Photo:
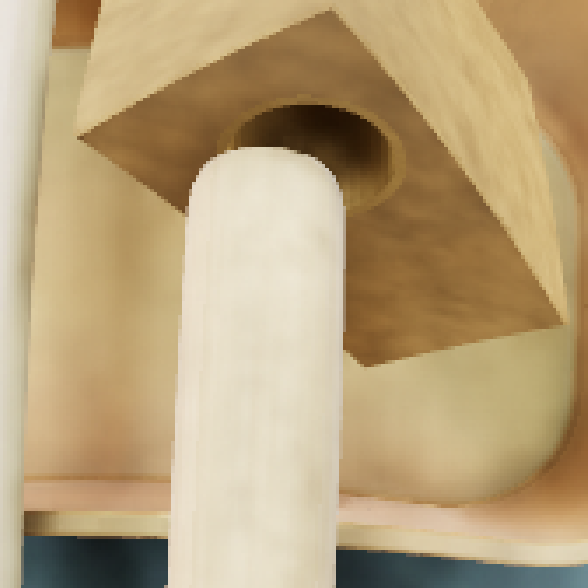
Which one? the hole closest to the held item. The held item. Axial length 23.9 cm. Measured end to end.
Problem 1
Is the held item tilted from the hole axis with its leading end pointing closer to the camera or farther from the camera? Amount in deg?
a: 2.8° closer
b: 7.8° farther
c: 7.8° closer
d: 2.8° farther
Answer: c
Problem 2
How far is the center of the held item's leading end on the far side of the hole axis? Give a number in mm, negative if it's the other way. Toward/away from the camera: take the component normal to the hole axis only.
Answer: -0.8
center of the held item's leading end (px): [267, 175]
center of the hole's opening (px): [312, 161]
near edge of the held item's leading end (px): [267, 136]
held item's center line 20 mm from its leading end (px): [260, 329]
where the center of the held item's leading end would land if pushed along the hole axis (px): [268, 155]
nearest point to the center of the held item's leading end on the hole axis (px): [312, 181]
